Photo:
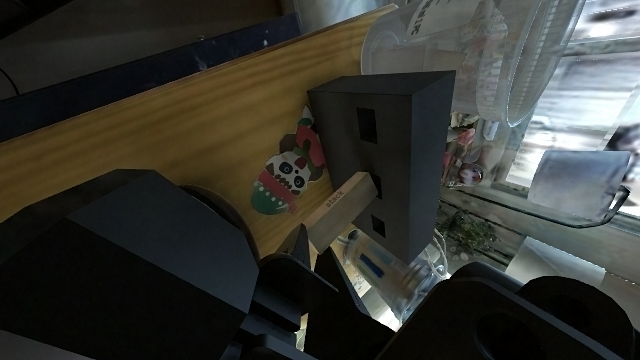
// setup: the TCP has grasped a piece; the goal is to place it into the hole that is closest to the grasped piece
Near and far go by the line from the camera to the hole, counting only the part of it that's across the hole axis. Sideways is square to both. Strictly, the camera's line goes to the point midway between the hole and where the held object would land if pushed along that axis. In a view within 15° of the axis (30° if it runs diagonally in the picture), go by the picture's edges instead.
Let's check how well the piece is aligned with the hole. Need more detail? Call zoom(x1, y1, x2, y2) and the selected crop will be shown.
zoom(280, 140, 390, 250)
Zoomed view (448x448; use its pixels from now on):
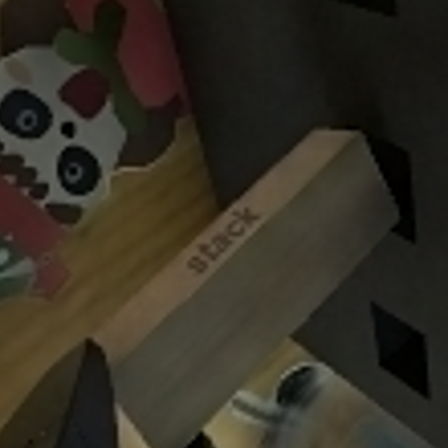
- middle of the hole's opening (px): [381, 184]
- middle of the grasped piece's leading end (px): [358, 172]
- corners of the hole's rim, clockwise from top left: [345, 123], [409, 150], [417, 245], [358, 213]
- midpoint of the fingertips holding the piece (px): [122, 400]
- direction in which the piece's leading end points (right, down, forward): [0.70, -0.59, 0.40]
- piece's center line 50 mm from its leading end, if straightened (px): [183, 299]
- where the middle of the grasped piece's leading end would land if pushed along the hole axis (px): [379, 156]
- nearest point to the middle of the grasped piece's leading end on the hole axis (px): [360, 200]
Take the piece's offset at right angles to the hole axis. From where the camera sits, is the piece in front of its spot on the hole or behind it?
in front
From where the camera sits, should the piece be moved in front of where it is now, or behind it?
behind
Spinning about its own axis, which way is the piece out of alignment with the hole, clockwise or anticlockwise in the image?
It's out anticlockwise.
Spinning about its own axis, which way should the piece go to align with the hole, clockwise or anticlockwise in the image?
It should go clockwise.
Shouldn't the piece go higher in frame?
No
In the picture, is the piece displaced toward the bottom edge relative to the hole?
No
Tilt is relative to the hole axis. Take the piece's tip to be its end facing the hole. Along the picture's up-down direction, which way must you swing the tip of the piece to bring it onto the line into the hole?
Downward
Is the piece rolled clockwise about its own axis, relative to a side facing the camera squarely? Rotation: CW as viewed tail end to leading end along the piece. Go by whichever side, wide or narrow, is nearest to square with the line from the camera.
yes
